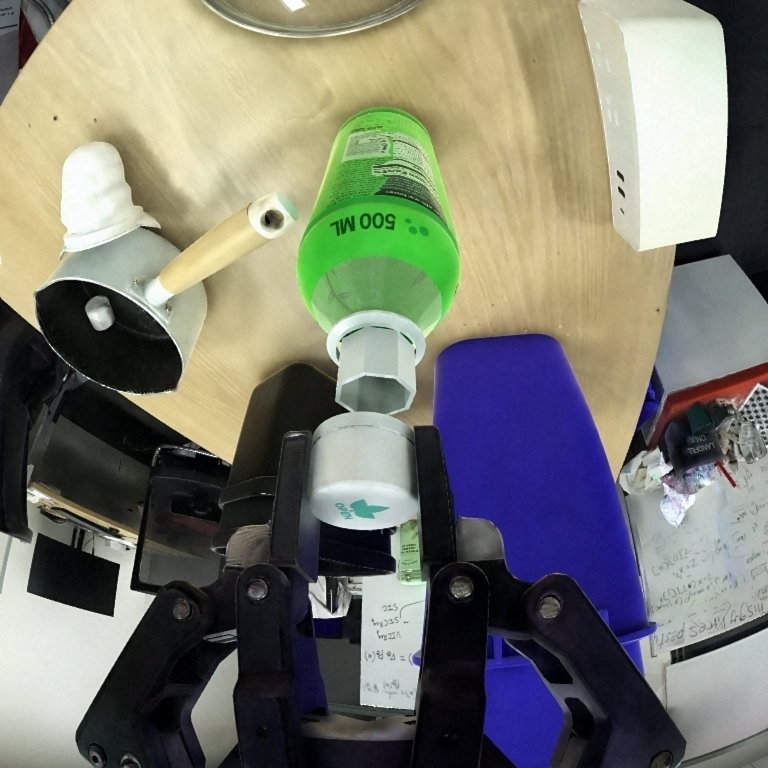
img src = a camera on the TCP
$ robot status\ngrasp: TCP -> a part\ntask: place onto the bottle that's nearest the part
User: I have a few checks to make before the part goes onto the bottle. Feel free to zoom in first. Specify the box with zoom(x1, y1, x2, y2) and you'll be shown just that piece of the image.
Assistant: zoom(260, 370, 480, 590)
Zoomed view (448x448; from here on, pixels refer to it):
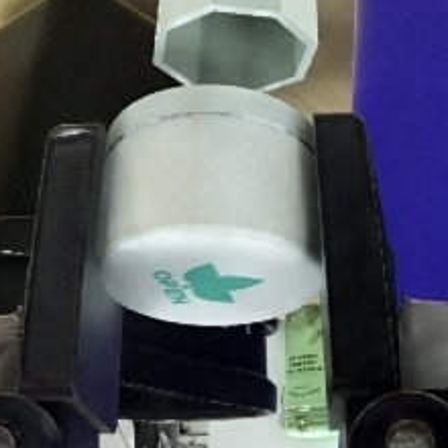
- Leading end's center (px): [213, 150]
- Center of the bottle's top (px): [233, 54]
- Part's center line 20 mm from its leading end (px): [210, 280]
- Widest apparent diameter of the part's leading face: 212 px
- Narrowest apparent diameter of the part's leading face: 119 px
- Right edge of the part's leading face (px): [319, 152]
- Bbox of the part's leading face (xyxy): [107, 83, 319, 203]
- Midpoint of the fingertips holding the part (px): [212, 153]
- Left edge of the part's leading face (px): [107, 146]
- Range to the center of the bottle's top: 11.3 cm
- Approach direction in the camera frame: [0.01, -0.82, 0.58]
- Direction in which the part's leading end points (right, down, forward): [-0.01, -0.73, 0.68]
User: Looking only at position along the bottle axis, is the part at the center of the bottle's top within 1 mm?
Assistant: No
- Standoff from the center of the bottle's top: 0.0139 m
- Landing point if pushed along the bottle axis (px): [216, 66]
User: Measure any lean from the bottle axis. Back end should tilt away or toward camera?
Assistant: away
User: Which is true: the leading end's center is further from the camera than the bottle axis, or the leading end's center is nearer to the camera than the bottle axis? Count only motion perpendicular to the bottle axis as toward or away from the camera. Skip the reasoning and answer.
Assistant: Further
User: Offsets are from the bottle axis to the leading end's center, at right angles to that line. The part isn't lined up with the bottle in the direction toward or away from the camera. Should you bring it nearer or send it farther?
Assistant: Nearer
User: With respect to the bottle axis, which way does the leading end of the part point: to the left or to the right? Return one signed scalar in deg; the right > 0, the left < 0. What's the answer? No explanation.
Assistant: -1
